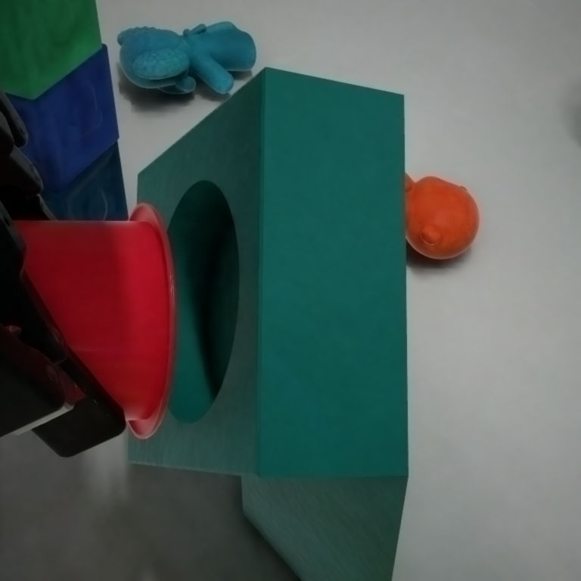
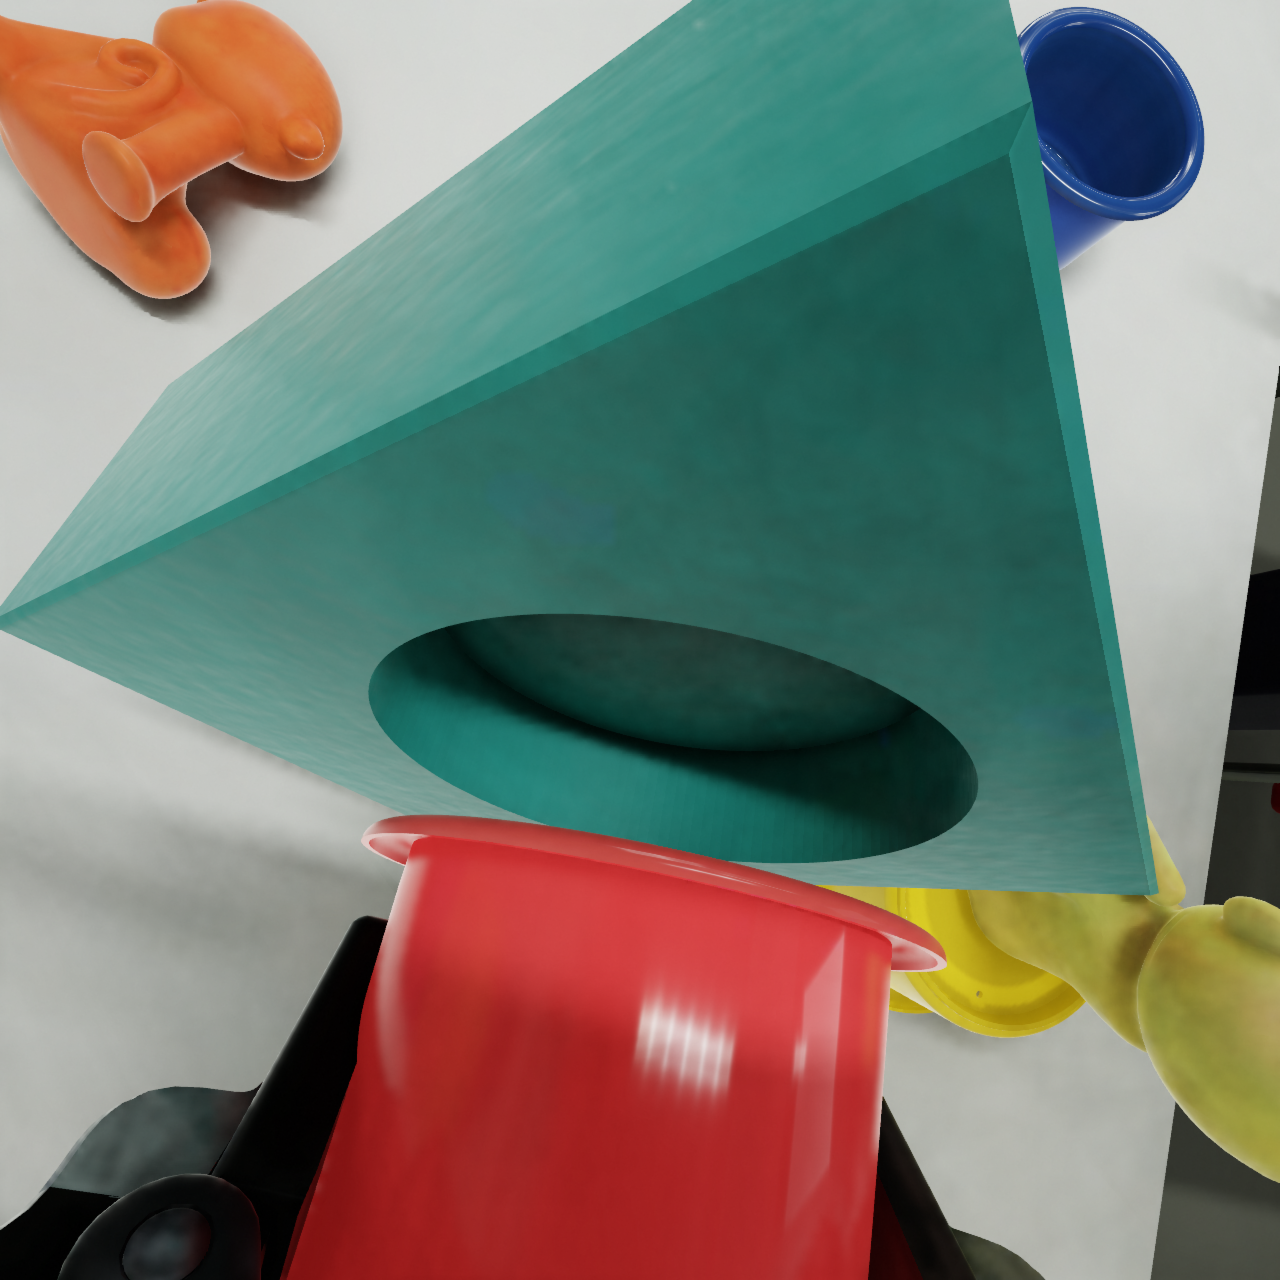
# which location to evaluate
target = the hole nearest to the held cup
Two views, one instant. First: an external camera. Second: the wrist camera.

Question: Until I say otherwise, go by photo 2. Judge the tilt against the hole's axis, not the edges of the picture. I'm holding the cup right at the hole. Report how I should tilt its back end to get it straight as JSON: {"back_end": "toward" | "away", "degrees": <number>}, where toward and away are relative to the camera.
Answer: {"back_end": "toward", "degrees": 5}
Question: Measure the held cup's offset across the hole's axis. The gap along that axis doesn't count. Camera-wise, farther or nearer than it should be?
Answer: Farther
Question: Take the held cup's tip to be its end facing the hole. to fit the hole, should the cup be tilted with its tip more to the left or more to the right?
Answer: left
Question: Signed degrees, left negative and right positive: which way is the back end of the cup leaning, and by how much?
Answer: -2°
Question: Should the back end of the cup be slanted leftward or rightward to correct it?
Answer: It should be slanted rightward.
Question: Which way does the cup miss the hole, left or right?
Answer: right
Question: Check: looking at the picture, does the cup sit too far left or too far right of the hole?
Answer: Too far right
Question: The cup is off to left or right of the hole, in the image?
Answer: Right
